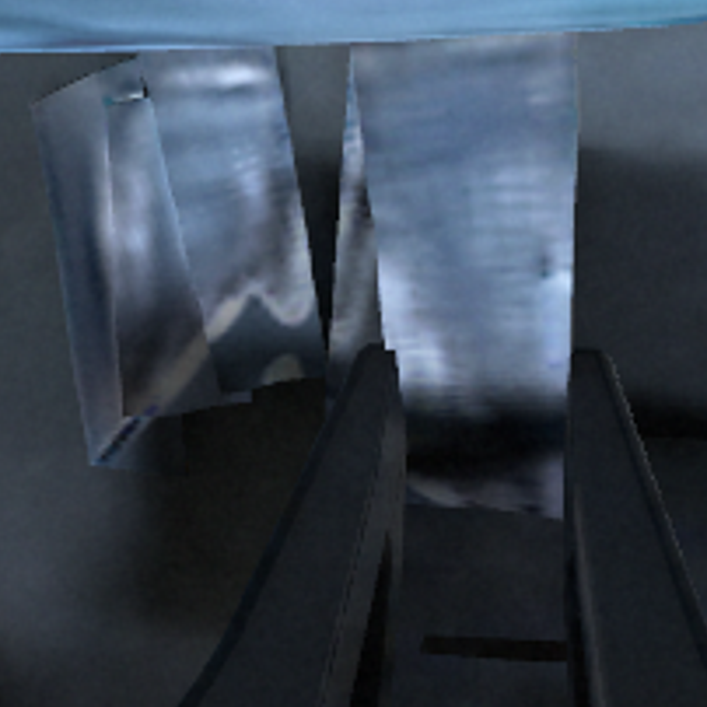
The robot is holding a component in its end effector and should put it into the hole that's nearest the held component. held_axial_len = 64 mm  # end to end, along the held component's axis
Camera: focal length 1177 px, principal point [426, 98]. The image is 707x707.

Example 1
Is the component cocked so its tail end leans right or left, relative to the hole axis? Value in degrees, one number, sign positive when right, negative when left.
-1

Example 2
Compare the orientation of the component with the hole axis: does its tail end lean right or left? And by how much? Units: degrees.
Left, 1 deg

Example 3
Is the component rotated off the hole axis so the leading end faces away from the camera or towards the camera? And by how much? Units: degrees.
Away, 16 deg

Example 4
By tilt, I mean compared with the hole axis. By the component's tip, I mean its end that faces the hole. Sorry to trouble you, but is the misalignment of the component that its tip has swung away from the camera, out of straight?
Yes

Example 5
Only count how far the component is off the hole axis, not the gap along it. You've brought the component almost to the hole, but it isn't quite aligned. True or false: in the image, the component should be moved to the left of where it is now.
False

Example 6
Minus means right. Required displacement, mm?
-1.6 mm

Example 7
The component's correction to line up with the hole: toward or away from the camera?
Toward

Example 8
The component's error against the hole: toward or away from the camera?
Away
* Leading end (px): [485, 511]
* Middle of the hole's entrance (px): [503, 649]
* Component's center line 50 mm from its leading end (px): [468, 161]
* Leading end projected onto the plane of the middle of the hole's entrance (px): [488, 634]
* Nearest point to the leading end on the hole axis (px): [500, 524]
